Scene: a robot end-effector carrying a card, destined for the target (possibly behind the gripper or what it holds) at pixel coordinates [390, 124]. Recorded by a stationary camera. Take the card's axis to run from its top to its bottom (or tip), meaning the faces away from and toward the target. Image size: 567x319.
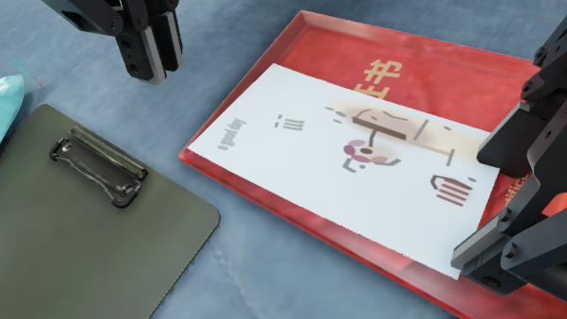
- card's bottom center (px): (372, 158)

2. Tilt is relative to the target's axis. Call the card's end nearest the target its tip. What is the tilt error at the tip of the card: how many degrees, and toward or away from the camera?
10° toward the camera

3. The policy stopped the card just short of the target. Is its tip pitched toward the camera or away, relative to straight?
Its tip is pitched toward the camera.

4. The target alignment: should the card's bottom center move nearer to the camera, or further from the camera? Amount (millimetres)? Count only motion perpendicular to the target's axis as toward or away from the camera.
further, 33 mm

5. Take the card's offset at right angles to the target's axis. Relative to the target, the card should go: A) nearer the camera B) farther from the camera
B

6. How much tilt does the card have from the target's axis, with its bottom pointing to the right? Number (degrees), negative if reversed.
-8

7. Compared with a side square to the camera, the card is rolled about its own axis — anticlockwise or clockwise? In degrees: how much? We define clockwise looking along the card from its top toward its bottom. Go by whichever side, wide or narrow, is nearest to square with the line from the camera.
clockwise, 17°
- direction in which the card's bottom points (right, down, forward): [0.16, 0.74, 0.65]
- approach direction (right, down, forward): [0.33, 0.62, 0.72]
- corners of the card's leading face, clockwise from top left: (320, 82), (511, 139), (455, 281), (239, 177)

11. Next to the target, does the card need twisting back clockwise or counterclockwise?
clockwise

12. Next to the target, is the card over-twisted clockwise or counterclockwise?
counterclockwise
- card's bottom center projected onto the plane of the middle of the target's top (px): (373, 173)
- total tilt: 13°
